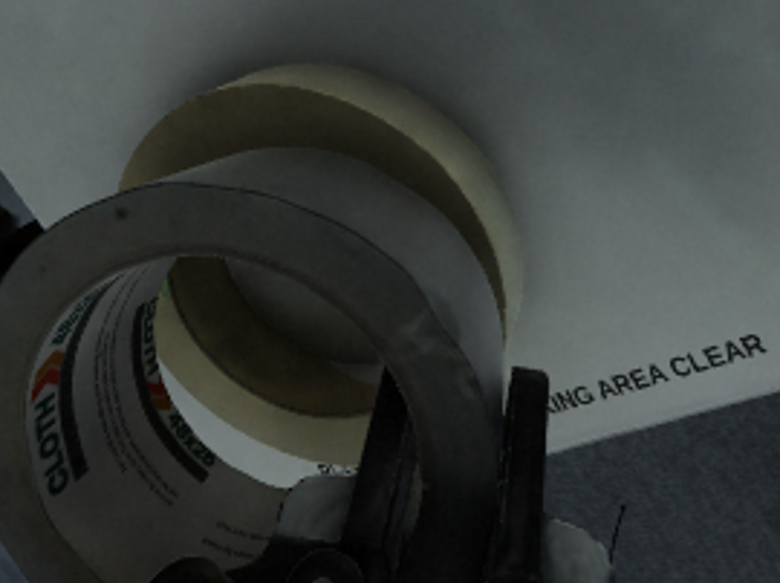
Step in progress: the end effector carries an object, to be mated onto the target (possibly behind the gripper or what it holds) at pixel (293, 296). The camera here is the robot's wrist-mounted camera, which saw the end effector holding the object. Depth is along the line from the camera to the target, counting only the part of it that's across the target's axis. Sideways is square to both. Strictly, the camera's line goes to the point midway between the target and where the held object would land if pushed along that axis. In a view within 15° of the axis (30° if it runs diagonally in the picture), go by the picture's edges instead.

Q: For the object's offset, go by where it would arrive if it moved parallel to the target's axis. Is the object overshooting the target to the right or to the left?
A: right

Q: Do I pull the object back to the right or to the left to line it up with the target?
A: left

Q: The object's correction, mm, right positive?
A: -9.7 mm

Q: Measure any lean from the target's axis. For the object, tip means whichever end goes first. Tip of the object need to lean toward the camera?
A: Yes

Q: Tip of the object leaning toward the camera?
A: No

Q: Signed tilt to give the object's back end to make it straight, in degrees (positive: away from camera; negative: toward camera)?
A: +15°
